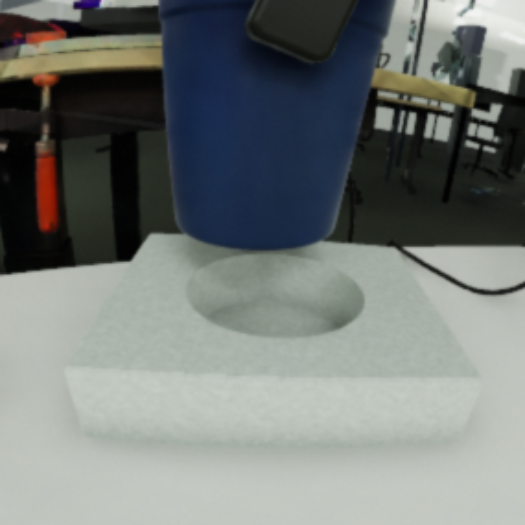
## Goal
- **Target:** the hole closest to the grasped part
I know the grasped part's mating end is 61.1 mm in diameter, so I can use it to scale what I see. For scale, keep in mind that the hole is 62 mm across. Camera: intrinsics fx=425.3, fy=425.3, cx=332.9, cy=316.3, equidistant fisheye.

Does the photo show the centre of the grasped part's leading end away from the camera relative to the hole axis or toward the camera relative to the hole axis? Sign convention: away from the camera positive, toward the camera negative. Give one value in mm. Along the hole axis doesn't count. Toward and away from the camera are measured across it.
15

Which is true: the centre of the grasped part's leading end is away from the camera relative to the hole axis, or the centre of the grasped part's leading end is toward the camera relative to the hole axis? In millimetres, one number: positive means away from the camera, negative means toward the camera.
15
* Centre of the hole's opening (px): [275, 288]
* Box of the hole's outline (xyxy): [185, 253, 364, 337]
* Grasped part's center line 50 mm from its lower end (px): [266, 83]
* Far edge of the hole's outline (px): [275, 254]
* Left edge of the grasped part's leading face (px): [178, 220]
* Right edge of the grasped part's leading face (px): [332, 228]
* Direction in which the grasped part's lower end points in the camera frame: [-0.12, 0.86, 0.50]
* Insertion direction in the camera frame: [-0.13, 0.86, 0.50]
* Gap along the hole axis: 18 mm
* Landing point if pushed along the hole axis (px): [252, 268]
